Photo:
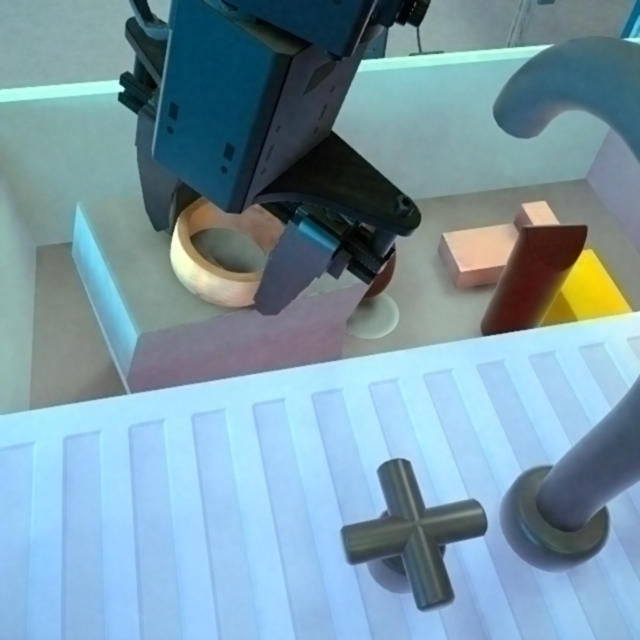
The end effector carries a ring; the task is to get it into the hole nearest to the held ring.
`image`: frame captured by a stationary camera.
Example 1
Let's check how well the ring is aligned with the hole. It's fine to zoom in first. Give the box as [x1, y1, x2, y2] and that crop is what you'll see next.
[40, 110, 350, 420]
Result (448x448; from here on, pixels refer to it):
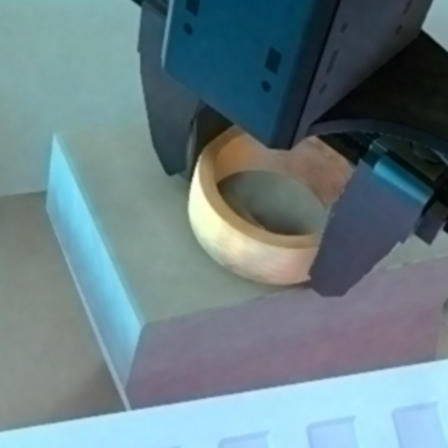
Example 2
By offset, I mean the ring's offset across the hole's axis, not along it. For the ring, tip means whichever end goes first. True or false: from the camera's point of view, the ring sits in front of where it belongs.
True
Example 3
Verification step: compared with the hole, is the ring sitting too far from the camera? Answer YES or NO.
NO
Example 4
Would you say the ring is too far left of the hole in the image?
Yes
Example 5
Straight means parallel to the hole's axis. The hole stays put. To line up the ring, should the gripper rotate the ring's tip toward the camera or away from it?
Rotate the tip 3° toward the camera.
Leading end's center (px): x=268, y=219
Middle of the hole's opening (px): x=310, y=188
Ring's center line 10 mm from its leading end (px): x=277, y=194
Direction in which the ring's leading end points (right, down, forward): [-0.33, 0.54, 0.77]
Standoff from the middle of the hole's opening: 1.6 mm
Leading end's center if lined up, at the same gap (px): x=312, y=184
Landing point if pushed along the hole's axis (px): x=267, y=223
